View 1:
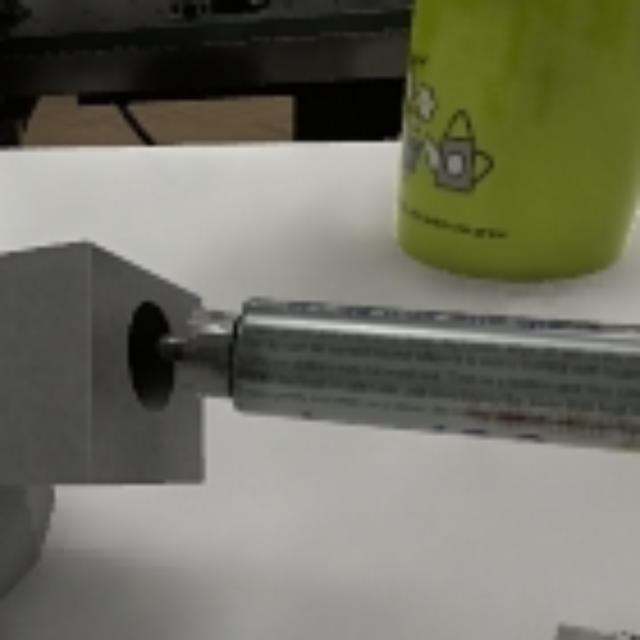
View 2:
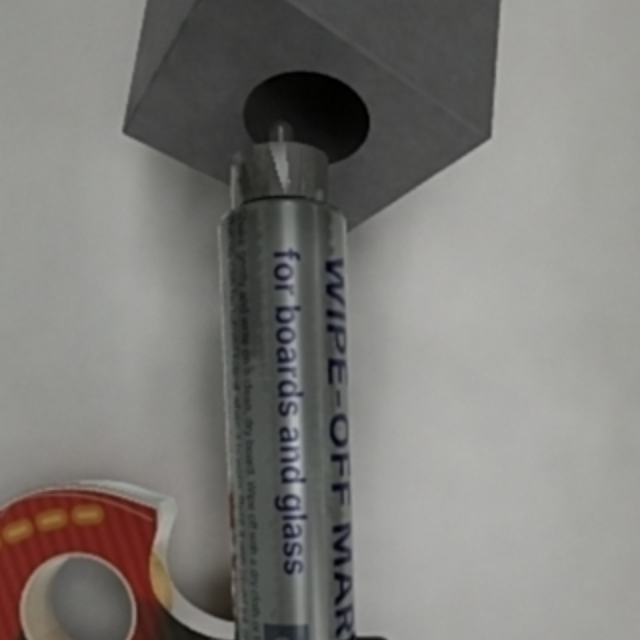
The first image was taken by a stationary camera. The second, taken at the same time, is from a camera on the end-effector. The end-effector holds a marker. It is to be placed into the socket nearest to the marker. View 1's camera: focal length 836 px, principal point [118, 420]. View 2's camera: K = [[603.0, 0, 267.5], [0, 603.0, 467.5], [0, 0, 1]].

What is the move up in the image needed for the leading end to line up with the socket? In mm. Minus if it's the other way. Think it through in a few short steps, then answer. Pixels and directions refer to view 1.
Leading end at [157, 346], socket at [153, 357]
Gap along the axis ≈ 3.1 mm
Pushed straight in, it lands at [140, 348]
Its miss has a component of 10.2 px up in the image
Scale that way ≈ 5.94 px/mm
Offset = 10.2 / 5.94 = 1.7 mm
Answer: -1.7

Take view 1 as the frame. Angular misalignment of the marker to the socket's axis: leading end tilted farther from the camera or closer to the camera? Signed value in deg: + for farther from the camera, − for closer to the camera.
-14

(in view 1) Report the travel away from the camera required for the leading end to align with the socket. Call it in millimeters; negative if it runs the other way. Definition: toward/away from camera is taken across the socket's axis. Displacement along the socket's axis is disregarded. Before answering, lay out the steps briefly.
View 1: leading end at [157, 346], socket at [153, 357]
View 2: leading end at [279, 122], socket at [305, 123]
Let g be the gap along the axis, d the offset away from view 1's camera, and s the offset downward in view 1
s ≈ -1.7 mm
In view 1 it looks 0.8 mm out along the axis: 0.91 g + 0.42 d = 0.8
In view 2 it looks -3.9 mm across the axis (right is positive): 0.94 d - 0.35 s = -3.9
Solving: g = 3.1 mm, d = -4.8 mm
Answer: +4.8

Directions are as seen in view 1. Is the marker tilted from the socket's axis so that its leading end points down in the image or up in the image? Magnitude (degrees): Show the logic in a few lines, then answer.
Leading end at [157, 346]
50 mm back along its center line: [481, 374]
If it were straight, that would be at [488, 319]
The difference has a component of 55.6 px down in the image
At about 6.96 px/mm, that's 55.6 / 6.96 = 8.0 mm
Its back end leans asin(8.0 / 50) = 9° that way, so its leading end points up in the image
Answer: 9° up
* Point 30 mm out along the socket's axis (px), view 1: [328, 344]
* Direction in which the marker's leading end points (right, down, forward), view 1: [-0.97, -0.10, 0.22]
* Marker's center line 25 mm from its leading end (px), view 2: [284, 297]
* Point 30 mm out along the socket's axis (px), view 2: [282, 308]
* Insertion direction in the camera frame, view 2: [0.12, -0.98, 0.17]
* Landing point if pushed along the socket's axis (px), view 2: [281, 103]

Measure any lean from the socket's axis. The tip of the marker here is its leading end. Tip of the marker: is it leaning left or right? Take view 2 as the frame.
Left.
